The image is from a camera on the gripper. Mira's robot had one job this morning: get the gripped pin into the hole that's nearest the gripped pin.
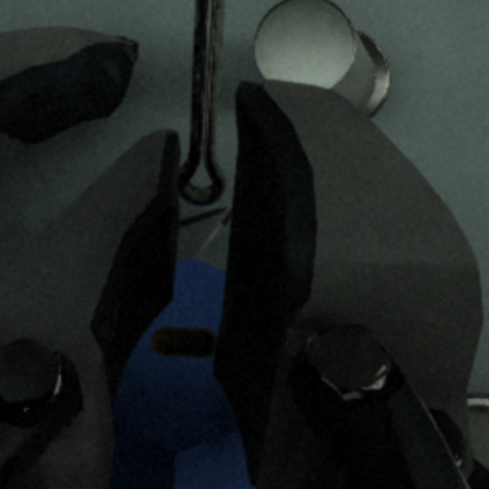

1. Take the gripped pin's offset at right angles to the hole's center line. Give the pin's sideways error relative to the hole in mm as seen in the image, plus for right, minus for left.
+1.4 mm

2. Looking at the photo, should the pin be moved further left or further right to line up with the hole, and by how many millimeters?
Further left, 1.4 mm

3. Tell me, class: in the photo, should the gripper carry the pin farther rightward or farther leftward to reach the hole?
It should carry it farther leftward.

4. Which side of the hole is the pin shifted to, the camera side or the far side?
The camera side, 3.0 mm.

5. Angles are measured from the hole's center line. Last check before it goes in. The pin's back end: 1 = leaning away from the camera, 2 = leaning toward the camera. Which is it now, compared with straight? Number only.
2

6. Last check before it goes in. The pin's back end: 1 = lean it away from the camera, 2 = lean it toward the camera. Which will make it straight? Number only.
1

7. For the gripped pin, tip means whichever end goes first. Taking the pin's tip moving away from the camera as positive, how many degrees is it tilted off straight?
4°
